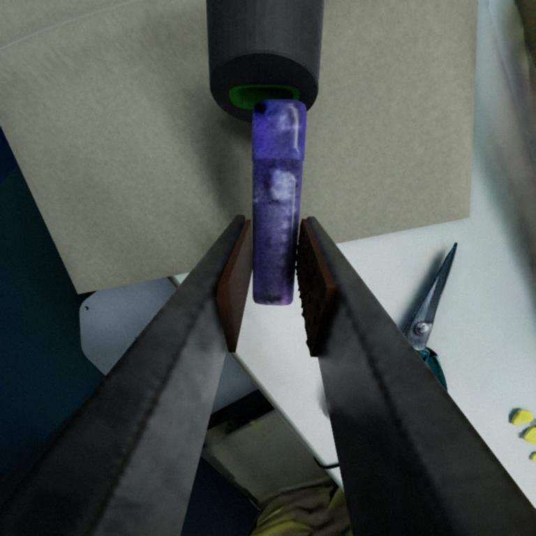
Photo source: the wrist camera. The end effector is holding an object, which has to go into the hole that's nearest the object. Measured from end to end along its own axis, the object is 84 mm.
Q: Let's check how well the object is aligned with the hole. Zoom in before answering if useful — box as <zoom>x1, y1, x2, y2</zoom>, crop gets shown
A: <zoom>120, 40, 400, 320</zoom>
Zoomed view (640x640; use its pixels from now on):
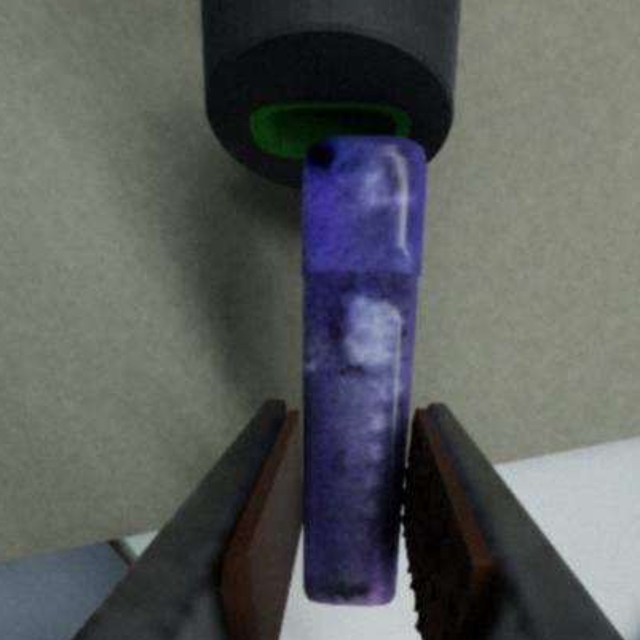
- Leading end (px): (365, 148)
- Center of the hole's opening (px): (330, 133)
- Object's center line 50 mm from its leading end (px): (354, 449)
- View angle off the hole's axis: 61°
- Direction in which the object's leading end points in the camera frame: [0.02, -0.95, -0.32]
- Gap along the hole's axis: 0.31 cm
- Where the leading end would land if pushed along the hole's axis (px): (365, 126)
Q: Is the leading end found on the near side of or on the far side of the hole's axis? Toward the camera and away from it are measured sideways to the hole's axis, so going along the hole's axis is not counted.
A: Near side
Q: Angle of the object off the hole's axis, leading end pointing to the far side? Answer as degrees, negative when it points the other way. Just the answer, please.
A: -5
